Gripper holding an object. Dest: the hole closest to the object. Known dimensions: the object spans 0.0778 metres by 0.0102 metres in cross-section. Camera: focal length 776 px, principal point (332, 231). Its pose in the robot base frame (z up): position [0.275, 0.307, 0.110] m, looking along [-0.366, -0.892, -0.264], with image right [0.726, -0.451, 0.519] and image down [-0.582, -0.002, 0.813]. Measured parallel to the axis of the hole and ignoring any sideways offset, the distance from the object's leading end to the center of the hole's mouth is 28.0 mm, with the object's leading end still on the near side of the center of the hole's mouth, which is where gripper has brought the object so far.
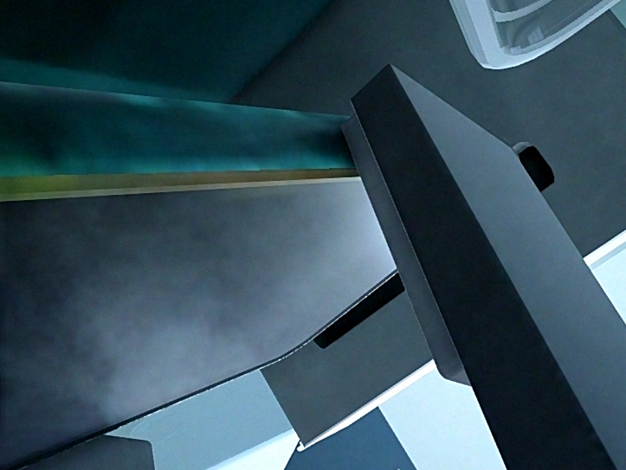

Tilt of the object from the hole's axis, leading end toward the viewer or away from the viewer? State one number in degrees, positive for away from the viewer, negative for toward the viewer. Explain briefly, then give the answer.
Leading end at (390, 252)
50 mm back along its center line: (270, 283)
If it were straight, that would be at (279, 259)
The difference has a component of 10.8 px away from the viewer
At about 4.91 px/mm, that's 10.8 / 4.91 = 2.2 mm
Its tail end leans asin(2.2 / 50) = 3° that way, so its leading end points toward the viewer
=> -3

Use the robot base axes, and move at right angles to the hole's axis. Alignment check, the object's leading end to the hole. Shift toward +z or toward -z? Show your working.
Move toward the bottom of the picture ≈ -0.1 mm, along [-0.53, 0.00, 0.85]
Move away from the viewer ≈ 3.9 mm, along [-0.85, 0.00, -0.53]
z: -0.1 × 0.85 + 3.9 × -0.53 = -2.2 mm
=> -z

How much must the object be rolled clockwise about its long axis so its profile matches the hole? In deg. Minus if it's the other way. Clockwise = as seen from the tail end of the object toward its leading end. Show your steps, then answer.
Across its leading end, its midline runs from (378, 236) to (401, 270)
Matched to the hole, that would run from (378, 235) to (401, 270)
So it's rolled about 1° anticlockwise
=> 1

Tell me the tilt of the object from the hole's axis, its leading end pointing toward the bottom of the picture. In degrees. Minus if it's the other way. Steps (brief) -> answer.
Leading end at (390, 252)
50 mm back along its center line: (270, 283)
If it were straight, that would be at (279, 259)
The difference has a component of 23.4 px toward the bottom of the picture
At about 5.72 px/mm, that's 23.4 / 5.72 = 4.1 mm
Its tail end leans asin(4.1 / 50) = 5° that way, so its leading end points toward the top of the picture
=> -5

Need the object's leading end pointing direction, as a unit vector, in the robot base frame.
[0.08, -1.00, -0.05]

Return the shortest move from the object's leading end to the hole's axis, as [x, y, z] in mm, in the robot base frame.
[-3.2, 0.0, -2.1]

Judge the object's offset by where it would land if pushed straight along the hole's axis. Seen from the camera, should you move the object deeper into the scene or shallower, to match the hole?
Deeper

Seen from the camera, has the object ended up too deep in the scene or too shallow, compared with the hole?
Too shallow

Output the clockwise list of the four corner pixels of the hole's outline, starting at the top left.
(296, 312), (527, 136), (558, 178), (320, 351)

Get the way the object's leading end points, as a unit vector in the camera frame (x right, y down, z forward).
[0.48, -0.08, 0.87]

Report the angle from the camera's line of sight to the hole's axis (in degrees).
21

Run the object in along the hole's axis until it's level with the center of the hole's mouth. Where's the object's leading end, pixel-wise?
(430, 250)
